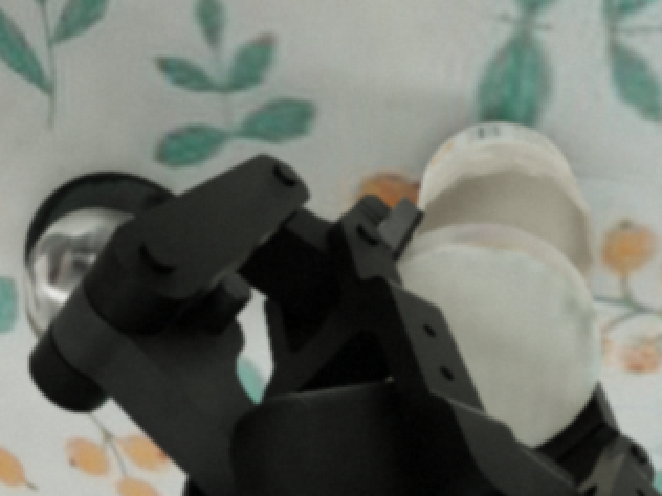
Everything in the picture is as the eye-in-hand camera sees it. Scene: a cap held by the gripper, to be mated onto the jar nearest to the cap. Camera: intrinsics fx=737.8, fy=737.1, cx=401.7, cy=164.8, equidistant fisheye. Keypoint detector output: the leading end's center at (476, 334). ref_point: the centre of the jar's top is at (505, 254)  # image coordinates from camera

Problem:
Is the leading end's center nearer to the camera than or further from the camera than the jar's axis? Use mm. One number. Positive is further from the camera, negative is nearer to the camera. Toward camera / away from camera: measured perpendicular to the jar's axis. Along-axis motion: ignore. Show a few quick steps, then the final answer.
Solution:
Leading end at (476, 334), jar at (505, 254)
Gap along the axis ≈ 27.2 mm
Pushed straight on, it lands at (475, 284)
Its miss has a component of 26.7 px further from the camera
Scale that way ≈ 3.51 px/mm
Offset = 26.7 / 3.51 = 7.6 mm
So: +7.6
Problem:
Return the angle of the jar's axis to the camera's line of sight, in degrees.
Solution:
23 degrees
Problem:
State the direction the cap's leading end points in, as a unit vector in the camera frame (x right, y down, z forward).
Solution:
[0.09, -0.28, 0.96]
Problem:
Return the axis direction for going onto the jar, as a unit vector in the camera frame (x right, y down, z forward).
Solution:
[0.08, -0.27, 0.96]
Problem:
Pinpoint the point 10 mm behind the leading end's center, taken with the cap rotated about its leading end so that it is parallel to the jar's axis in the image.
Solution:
(477, 357)
